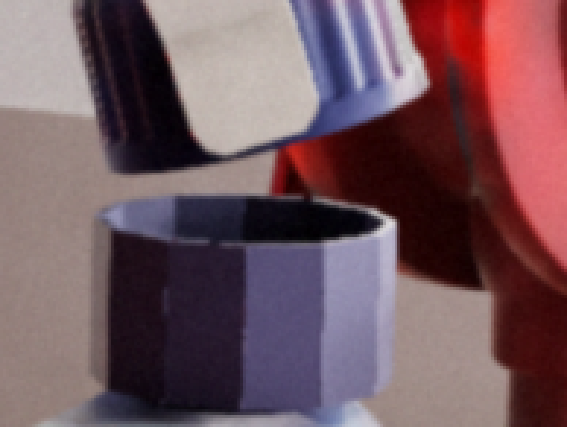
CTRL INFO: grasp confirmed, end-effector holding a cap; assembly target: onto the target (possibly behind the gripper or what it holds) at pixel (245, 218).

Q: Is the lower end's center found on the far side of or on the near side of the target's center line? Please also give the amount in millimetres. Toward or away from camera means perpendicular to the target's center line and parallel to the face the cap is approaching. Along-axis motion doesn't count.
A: Can't tell exactly from this view: somewhere between 15 mm to the far side and 26 mm to the far side. A closer look or another angle would help.

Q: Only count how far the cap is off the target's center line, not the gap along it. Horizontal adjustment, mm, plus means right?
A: -3 mm

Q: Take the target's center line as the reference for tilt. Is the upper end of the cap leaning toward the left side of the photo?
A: Yes

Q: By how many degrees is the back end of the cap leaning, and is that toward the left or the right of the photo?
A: 16°, toward the left.
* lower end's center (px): (267, 124)
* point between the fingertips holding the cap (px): (261, 113)
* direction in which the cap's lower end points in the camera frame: [0.24, 0.95, 0.18]
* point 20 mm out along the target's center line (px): (249, 77)
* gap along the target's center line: 10 mm
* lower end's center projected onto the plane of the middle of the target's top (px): (265, 193)
